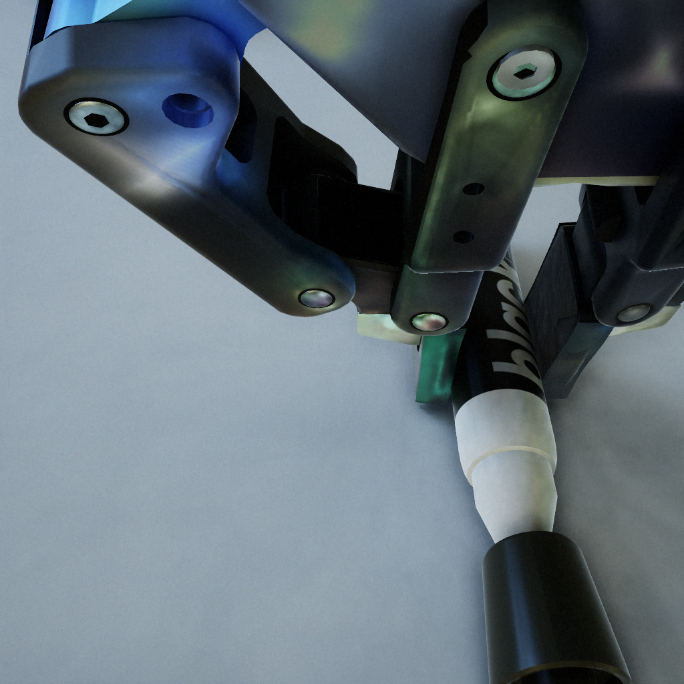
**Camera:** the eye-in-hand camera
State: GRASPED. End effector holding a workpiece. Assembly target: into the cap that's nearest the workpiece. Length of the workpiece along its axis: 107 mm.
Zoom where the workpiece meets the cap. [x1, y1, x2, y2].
[364, 340, 684, 660]
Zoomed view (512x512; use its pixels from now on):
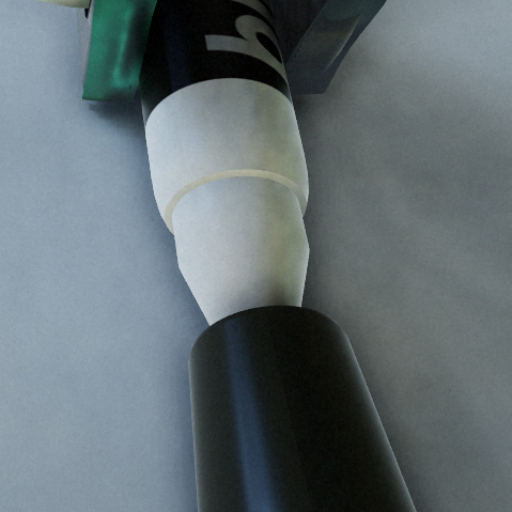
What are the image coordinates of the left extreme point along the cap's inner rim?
[195, 362]
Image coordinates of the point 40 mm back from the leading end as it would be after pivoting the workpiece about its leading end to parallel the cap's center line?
[200, 74]
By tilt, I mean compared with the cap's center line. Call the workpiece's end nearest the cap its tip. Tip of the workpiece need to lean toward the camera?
Yes
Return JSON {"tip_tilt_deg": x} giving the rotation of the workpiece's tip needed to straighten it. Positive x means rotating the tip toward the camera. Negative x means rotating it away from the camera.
{"tip_tilt_deg": 4.4}
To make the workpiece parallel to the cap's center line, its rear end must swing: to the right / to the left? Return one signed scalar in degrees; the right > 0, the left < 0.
-1.9
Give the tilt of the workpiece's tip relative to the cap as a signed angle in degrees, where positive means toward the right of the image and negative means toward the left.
-1.9°
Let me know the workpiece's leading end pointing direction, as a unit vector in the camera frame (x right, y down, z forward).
[0.00, 0.71, -0.70]
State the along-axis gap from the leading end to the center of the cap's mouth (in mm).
3.1 mm
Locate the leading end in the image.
[258, 338]
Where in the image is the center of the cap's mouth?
[267, 351]
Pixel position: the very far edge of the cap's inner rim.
[275, 389]
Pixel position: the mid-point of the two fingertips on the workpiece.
[191, 28]
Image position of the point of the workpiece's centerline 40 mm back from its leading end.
[206, 56]
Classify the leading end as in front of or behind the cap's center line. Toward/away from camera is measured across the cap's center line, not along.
behind
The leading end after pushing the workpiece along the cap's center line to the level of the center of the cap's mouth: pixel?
[263, 364]
